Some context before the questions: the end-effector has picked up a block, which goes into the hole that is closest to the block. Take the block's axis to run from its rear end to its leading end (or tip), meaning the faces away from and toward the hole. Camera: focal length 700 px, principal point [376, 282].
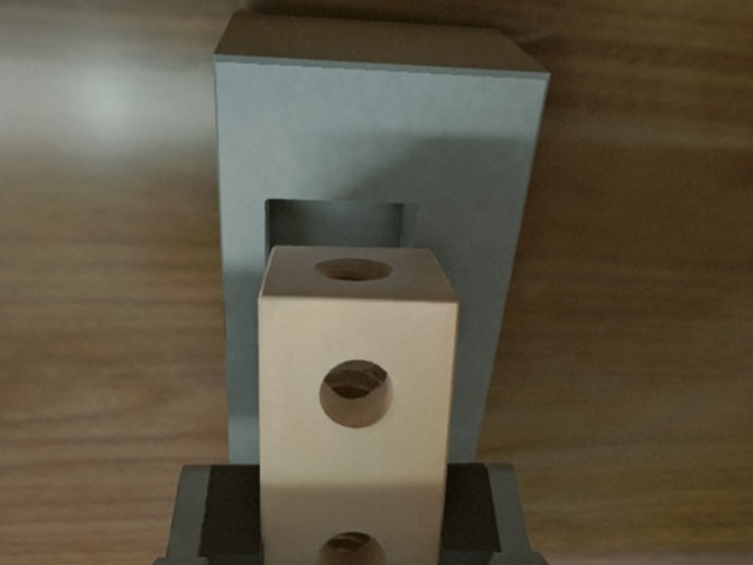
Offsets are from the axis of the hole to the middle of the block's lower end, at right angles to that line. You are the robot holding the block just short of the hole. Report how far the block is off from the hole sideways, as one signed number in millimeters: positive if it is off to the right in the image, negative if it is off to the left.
+1.5 mm

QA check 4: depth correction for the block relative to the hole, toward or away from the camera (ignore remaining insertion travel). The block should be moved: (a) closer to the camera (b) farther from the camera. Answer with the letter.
a

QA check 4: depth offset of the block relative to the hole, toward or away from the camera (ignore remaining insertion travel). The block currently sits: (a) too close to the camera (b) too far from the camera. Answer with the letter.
b

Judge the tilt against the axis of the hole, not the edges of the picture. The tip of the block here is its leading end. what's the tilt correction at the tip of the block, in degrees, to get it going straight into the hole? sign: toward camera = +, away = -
+13°
